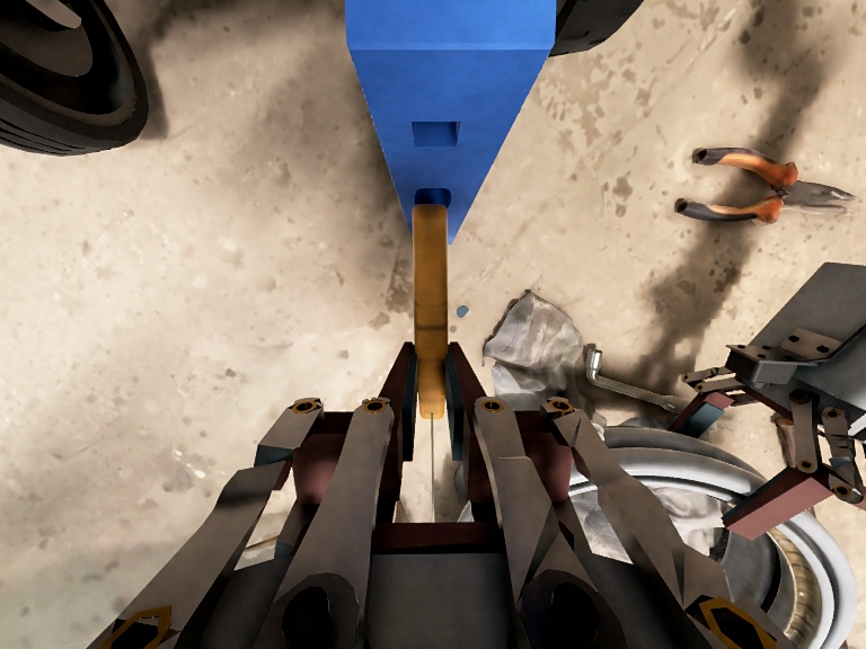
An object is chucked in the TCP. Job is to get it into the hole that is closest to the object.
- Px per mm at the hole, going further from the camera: 0.6
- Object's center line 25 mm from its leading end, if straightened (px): (430, 260)

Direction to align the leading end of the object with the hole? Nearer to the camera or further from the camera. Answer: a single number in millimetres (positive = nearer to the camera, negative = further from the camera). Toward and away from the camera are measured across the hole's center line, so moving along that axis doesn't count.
-4

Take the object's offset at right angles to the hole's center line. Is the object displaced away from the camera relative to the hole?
No
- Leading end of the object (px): (429, 208)
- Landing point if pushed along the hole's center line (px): (429, 199)
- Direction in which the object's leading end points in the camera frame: [-0.01, -1.00, -0.03]

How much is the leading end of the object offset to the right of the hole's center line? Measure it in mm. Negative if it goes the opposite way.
-2

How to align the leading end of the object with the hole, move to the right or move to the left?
Right
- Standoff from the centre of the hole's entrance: 4 mm
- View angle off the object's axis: 69°

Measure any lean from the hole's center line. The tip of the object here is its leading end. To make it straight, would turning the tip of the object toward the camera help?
Yes

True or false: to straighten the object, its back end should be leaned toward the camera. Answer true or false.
false
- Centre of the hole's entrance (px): (432, 201)
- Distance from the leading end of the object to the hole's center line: 4 mm
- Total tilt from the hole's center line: 6°
